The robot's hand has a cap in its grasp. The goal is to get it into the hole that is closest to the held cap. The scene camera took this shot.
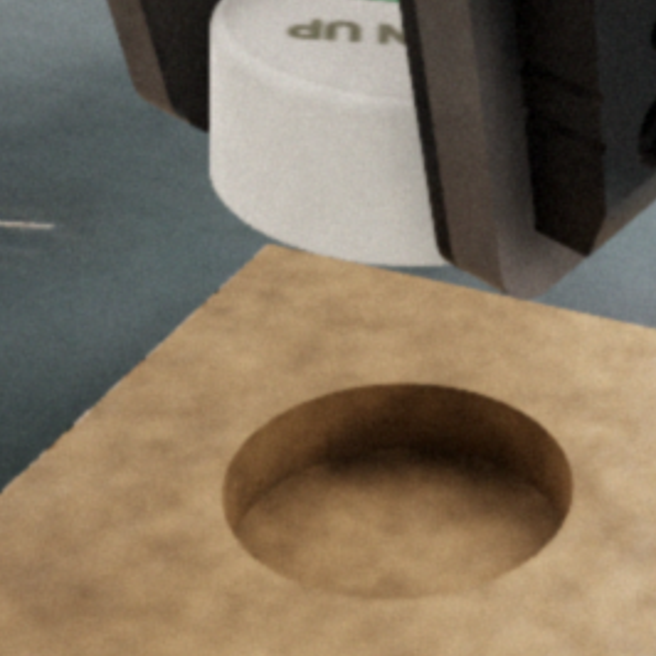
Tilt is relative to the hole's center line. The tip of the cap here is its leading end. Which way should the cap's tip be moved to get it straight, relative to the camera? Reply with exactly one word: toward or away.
toward
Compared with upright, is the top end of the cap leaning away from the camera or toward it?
toward
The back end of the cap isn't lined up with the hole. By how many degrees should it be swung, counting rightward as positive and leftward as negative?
-3.3°
